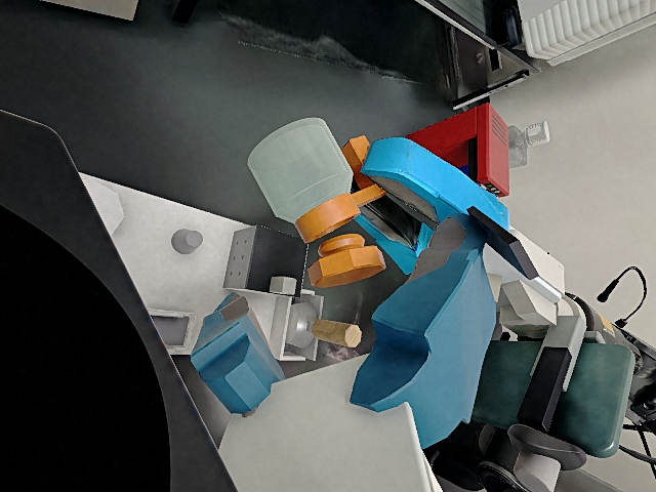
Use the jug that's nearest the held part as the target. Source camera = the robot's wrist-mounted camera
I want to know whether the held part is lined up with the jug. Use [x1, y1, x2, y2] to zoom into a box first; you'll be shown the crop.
[260, 190, 370, 300]
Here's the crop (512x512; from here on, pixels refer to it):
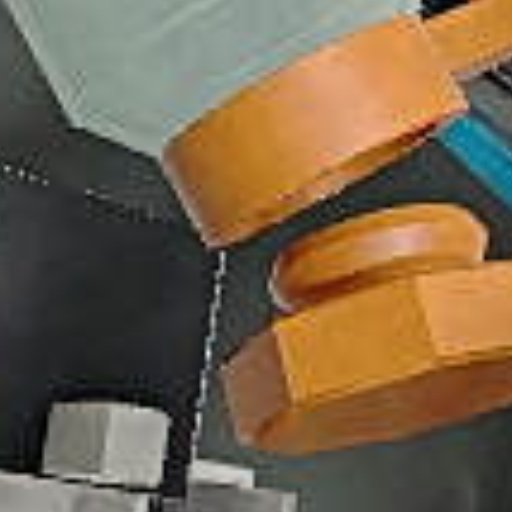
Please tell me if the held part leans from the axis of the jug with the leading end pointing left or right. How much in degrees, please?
13° right
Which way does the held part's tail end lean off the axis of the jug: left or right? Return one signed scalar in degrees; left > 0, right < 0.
13
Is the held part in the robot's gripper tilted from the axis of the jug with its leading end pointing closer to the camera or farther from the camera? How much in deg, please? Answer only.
16° farther
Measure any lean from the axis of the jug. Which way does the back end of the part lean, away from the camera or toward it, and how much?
Toward the camera, 16 degrees.
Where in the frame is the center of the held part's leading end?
[372, 244]
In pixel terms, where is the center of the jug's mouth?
[338, 179]
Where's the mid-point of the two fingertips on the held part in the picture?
[405, 374]
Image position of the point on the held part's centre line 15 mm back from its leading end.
[401, 348]
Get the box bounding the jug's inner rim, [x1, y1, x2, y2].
[236, 122, 440, 235]
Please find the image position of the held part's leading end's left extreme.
[271, 274]
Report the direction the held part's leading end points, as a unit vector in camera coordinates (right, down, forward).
[-0.24, -0.93, 0.28]
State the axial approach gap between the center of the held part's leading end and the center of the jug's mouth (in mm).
10.1
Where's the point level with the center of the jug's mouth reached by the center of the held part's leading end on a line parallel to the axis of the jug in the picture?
[336, 180]
